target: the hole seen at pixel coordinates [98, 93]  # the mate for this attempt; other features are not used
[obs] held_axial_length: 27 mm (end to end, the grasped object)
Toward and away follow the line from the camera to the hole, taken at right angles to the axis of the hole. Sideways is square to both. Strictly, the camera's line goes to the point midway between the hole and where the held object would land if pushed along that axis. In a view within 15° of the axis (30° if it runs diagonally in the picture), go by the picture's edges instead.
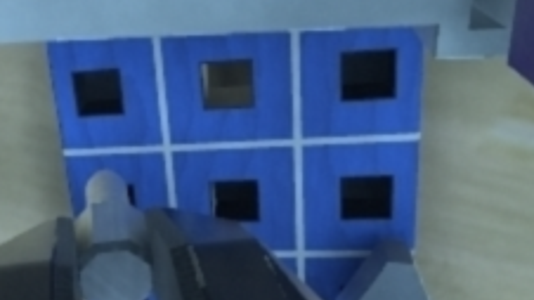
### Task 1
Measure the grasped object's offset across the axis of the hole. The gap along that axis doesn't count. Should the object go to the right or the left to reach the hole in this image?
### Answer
The left

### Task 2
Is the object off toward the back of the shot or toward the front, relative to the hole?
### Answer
Toward the back

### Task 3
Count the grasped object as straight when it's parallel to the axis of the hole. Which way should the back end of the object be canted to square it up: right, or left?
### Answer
It should be canted left.

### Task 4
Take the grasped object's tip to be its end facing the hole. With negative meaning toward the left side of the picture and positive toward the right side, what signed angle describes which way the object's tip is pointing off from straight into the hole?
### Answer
-13°

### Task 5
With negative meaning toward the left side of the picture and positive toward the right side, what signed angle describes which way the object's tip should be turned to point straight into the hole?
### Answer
+13°
